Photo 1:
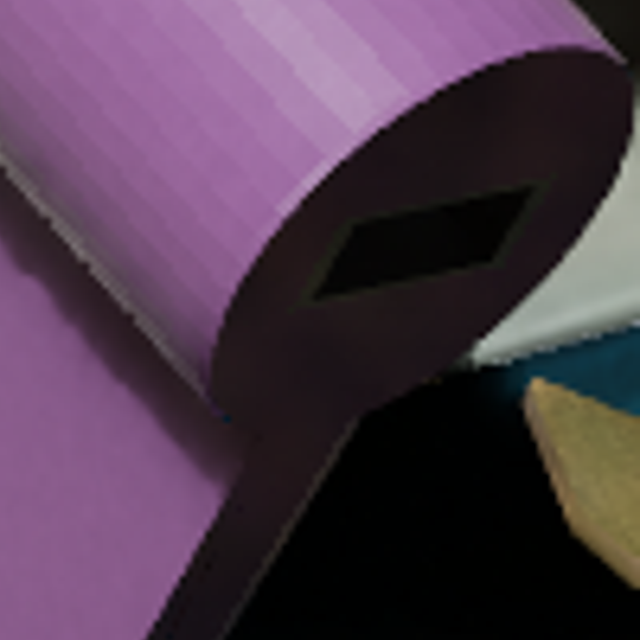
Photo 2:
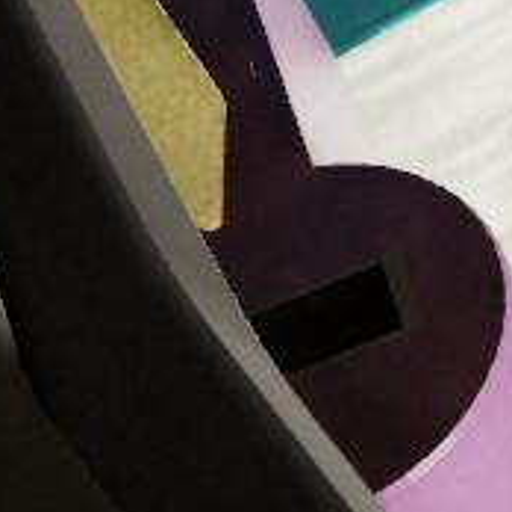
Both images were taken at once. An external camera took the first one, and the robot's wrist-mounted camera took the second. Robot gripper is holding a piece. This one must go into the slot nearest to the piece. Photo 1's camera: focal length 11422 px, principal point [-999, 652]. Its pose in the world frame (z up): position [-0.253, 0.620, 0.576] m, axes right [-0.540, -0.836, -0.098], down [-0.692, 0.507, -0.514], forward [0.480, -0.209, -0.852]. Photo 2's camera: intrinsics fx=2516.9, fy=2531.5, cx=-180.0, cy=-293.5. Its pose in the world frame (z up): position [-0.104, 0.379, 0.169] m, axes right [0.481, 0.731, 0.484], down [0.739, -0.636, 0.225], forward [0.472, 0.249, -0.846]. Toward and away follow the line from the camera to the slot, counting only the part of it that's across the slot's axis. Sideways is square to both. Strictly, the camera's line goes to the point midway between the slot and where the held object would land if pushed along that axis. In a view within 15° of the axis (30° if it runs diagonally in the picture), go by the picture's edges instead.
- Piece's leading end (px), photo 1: [531, 392]
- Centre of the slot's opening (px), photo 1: [424, 242]
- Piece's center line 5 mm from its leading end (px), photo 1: [593, 447]
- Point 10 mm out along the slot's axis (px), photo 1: [536, 368]
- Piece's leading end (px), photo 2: [210, 219]
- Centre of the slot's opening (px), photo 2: [290, 336]
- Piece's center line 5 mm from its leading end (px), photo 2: [178, 174]
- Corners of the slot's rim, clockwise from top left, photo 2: [184, 344], [382, 262], [402, 327], [198, 410]
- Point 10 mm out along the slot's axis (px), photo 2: [227, 235]
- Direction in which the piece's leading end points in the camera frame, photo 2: [0.49, 0.66, 0.57]
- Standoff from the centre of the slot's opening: 10 mm
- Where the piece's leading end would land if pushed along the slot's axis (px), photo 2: [273, 318]
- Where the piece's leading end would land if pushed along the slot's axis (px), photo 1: [419, 266]
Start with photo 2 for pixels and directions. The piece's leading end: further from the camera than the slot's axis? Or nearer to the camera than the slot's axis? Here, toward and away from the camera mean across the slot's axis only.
Further
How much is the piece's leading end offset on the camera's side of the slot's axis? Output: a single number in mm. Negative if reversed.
-2
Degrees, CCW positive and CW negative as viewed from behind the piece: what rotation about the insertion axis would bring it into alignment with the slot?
-11°
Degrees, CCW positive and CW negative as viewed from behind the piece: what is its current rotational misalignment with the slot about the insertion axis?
11°
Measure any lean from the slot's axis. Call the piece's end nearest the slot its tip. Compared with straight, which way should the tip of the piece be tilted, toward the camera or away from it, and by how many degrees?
Toward the camera, 7°
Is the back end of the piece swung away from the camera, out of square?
No
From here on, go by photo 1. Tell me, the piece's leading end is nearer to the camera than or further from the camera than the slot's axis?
Further
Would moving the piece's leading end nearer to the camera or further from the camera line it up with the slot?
Nearer
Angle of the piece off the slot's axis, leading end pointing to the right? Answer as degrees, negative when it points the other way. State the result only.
-6
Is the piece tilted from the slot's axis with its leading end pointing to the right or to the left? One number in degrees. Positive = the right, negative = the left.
-6
